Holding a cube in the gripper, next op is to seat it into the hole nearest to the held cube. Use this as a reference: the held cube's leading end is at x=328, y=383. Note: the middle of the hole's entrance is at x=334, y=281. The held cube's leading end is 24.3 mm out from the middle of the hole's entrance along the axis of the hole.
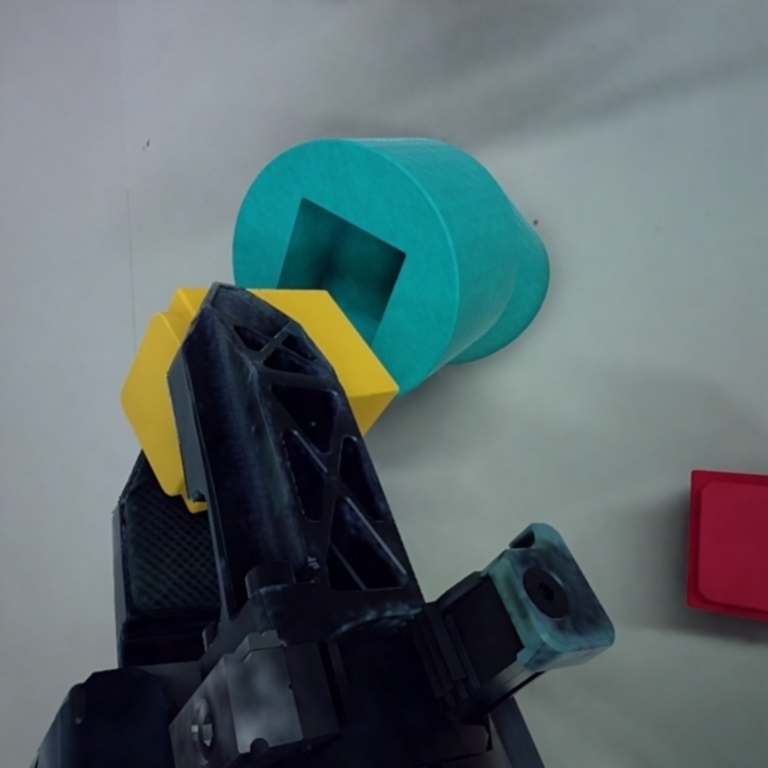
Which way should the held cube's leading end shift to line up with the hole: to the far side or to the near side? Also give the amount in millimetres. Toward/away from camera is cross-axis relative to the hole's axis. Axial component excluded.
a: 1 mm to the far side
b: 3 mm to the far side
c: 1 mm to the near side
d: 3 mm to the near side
b

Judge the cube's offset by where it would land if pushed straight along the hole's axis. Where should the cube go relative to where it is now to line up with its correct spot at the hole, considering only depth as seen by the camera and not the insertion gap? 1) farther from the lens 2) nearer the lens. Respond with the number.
1

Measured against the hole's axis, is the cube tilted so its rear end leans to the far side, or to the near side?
Far side

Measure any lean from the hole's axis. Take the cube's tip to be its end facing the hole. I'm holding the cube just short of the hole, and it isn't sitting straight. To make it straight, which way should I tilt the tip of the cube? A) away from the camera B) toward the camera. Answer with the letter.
A

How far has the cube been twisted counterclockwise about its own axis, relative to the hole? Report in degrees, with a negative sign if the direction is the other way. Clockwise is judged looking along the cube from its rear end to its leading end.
-13

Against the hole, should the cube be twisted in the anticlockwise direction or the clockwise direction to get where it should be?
anticlockwise
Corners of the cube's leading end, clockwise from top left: x=325, y=288, x=400, y=388, x=332, y=476, x=270, y=379
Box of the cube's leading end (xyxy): [270, 288, 400, 476]
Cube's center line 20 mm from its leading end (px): x=260, y=392
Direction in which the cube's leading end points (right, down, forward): [0.67, -0.10, 0.74]
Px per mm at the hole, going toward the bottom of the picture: 3.8
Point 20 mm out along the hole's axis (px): x=290, y=297
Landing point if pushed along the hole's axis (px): x=377, y=354
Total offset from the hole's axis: 23 mm
